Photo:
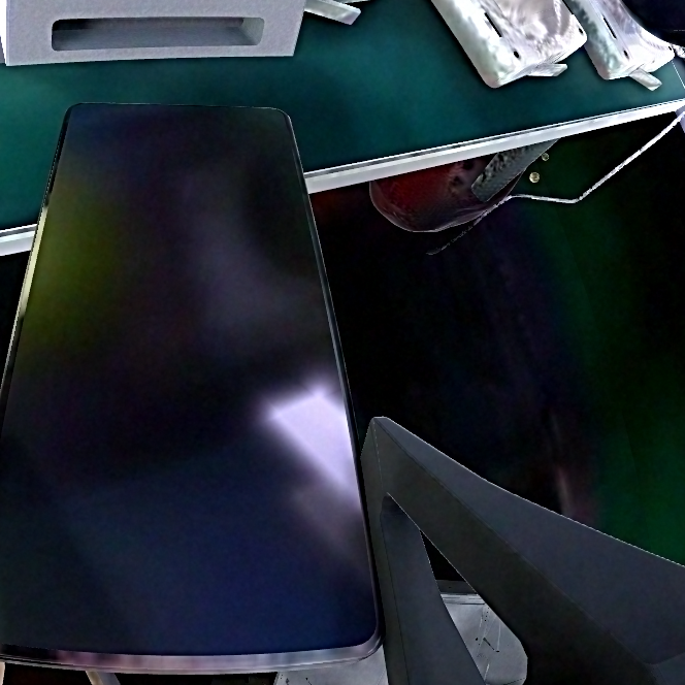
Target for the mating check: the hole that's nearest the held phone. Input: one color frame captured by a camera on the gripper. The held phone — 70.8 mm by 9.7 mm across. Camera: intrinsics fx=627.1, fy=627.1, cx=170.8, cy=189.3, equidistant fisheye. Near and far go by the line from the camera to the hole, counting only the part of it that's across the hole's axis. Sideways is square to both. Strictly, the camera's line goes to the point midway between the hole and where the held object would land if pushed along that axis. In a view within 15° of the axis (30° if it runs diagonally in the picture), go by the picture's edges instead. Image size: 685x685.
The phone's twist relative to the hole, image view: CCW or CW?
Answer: CCW
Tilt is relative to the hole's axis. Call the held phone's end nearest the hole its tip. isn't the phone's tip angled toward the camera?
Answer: no
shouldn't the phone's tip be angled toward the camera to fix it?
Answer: yes
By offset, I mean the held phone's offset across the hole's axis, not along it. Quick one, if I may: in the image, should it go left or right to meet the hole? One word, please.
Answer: right
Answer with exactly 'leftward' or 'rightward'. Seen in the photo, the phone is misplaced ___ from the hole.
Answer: leftward
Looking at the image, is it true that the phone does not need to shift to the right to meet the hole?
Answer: No
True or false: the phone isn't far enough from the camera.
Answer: False
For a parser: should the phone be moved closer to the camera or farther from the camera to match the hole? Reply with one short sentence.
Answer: It should be moved closer to the camera.
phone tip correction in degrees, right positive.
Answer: -16
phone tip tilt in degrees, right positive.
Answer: 16
